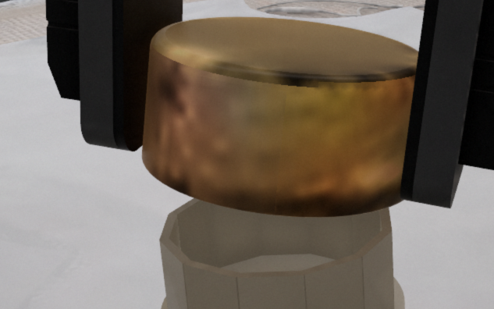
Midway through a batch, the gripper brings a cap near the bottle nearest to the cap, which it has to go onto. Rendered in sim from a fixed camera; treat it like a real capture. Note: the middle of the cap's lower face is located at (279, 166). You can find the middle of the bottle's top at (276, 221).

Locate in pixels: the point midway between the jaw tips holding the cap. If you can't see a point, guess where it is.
(281, 118)

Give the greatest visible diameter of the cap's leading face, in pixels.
275

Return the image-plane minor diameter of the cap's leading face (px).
90

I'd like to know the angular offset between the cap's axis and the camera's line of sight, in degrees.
71

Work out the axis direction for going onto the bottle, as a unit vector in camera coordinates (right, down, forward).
[0.07, 0.94, 0.35]

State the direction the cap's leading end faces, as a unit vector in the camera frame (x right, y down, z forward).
[-0.09, 0.95, 0.30]

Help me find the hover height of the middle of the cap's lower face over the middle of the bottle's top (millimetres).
8.1

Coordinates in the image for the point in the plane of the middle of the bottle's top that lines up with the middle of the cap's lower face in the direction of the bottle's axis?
(283, 215)

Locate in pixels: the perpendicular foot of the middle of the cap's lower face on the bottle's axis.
(272, 171)

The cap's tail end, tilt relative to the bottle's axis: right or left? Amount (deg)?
10 deg right

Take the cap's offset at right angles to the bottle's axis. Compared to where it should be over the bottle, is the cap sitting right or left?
right

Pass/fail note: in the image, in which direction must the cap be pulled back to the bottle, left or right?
Left

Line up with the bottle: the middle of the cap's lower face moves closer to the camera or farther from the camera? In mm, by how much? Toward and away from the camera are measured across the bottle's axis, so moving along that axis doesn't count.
2.1 mm closer

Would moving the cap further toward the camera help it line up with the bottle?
Yes

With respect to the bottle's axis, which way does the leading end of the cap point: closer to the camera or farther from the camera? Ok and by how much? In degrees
3 deg closer

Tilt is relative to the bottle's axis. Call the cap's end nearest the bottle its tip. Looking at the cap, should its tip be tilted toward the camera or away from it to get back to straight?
away
